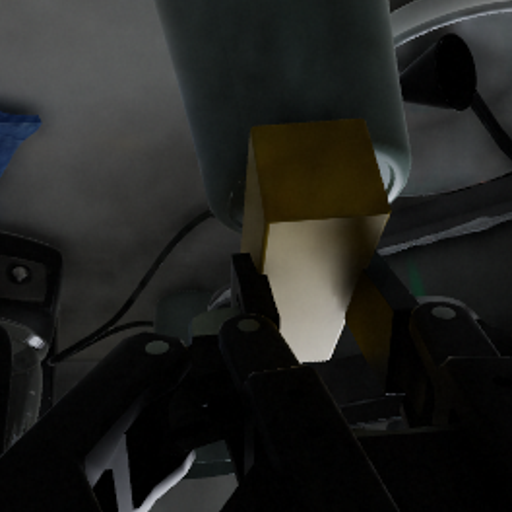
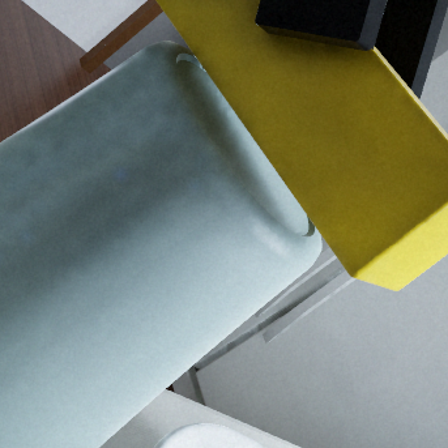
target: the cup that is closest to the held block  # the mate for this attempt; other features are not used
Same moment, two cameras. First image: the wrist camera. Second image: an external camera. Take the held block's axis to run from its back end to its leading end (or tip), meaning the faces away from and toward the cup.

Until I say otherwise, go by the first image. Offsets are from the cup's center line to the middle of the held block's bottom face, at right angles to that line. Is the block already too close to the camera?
No
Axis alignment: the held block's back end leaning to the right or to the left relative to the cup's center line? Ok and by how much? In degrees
1° right
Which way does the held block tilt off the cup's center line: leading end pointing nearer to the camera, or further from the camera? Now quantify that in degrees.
5° further
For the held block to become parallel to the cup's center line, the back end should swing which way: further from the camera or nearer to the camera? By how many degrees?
5° further
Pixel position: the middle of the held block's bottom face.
(289, 221)
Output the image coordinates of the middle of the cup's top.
(309, 194)
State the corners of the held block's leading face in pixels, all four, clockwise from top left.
(249, 124), (365, 115), (315, 286), (236, 293)
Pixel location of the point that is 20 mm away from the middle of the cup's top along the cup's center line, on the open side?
(321, 257)
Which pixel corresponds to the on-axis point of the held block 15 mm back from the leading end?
(297, 266)
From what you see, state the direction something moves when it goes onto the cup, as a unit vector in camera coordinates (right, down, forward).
[-0.09, -0.89, 0.44]
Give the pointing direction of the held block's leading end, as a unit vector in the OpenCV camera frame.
[-0.08, -0.85, 0.52]
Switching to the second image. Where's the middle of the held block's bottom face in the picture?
(261, 128)
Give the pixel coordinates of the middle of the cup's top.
(244, 146)
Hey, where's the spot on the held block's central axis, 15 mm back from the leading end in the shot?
(318, 78)
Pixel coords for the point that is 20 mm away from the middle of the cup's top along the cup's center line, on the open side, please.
(321, 90)
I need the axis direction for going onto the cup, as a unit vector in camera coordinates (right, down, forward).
[-0.77, 0.54, 0.35]
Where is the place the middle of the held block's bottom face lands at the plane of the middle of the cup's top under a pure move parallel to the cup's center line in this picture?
(235, 147)
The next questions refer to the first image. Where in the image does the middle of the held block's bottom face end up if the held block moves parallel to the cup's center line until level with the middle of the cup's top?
(285, 200)
